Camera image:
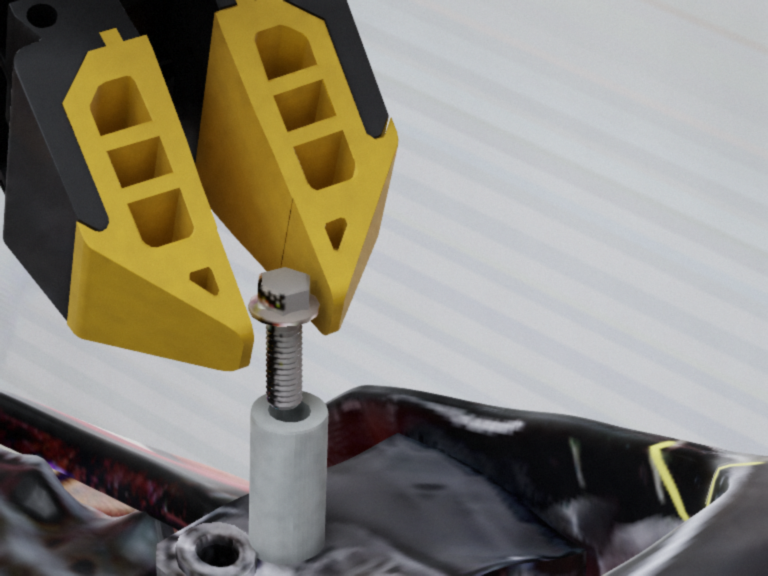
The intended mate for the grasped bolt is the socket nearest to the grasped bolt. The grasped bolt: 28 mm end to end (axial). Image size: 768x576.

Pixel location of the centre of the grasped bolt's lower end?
(284, 402)
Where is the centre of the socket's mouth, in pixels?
(289, 410)
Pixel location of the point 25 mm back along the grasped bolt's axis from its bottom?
(282, 291)
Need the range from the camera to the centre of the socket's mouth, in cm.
58.8 cm
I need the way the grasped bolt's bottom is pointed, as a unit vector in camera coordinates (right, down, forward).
[0.00, 0.88, 0.48]
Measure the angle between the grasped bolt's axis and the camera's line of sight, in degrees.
59°
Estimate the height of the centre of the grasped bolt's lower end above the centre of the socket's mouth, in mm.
2 mm
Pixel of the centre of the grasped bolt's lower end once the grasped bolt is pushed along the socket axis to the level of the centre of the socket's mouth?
(284, 411)
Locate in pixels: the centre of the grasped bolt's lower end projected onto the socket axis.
(289, 402)
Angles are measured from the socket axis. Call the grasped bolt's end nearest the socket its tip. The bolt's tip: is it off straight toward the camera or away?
Toward, by 2°.
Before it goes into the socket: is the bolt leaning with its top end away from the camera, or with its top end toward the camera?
away
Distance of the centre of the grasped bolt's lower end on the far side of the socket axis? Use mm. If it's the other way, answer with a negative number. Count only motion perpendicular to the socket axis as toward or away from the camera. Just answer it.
0
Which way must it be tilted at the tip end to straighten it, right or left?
left
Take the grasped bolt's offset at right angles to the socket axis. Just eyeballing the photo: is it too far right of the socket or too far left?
It's too far left.
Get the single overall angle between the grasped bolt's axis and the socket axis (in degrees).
3°
